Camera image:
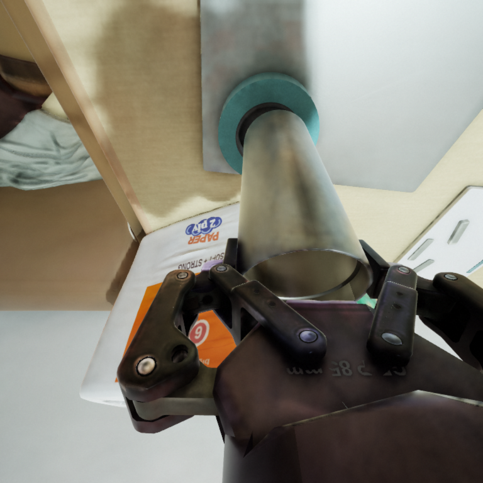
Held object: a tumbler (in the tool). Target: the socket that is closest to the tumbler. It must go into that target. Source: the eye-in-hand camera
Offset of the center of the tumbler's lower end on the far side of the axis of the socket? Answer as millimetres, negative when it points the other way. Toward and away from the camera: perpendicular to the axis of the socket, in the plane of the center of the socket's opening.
-5.8

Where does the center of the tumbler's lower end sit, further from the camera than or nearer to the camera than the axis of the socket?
Nearer

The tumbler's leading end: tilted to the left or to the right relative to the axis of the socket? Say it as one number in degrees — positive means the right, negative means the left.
0

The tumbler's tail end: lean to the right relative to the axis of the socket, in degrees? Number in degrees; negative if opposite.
0
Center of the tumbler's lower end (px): [275, 143]
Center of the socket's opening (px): [267, 138]
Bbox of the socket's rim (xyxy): [238, 105, 298, 165]
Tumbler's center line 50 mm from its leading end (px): [279, 166]
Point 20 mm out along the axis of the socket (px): [268, 145]
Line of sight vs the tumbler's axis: 26 deg
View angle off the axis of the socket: 25 deg

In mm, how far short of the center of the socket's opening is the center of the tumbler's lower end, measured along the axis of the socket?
Unclear from this far: about 17 to 50 mm. A closer look would settle it.
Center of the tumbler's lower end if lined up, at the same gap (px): [269, 149]
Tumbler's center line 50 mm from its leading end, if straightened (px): [279, 167]
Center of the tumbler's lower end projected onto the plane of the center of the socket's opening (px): [273, 132]
